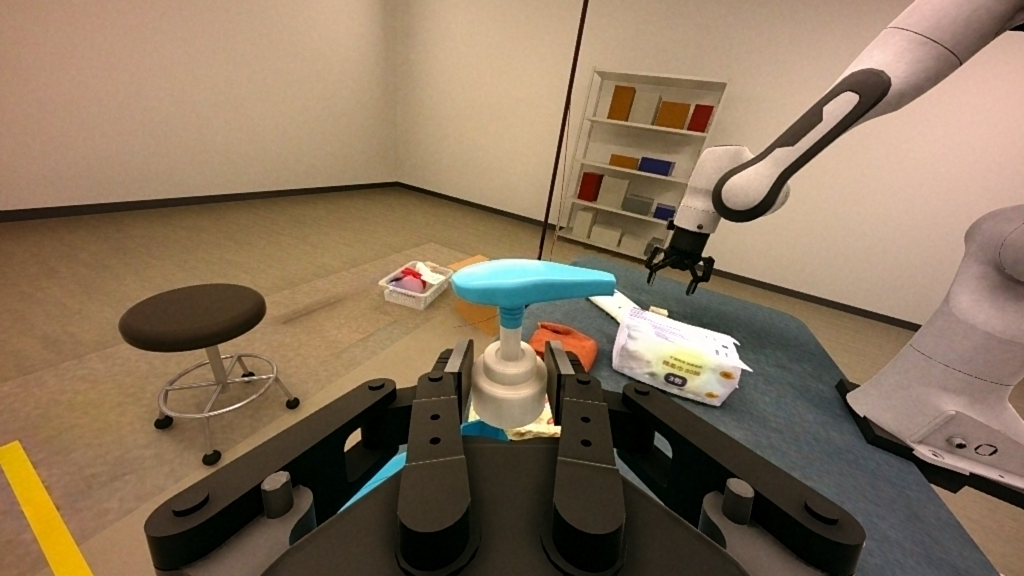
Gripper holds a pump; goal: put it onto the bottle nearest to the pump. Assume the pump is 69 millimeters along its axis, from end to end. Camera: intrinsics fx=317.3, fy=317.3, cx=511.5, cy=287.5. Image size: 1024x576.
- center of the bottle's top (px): [481, 443]
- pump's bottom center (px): [508, 398]
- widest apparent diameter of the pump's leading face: 74 px
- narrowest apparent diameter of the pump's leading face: 55 px
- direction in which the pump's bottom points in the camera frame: [-0.03, 0.90, 0.43]
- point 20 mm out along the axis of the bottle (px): [486, 414]
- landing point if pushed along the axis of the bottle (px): [501, 431]
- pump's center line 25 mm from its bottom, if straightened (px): [516, 358]

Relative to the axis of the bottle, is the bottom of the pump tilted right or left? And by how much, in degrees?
7° right

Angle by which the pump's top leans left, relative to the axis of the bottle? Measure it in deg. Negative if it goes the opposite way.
7

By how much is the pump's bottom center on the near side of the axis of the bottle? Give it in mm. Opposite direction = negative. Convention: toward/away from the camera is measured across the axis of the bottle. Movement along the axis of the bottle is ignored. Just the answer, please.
-9

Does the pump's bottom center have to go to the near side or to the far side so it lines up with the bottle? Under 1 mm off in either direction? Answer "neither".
near side
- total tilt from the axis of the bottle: 7°
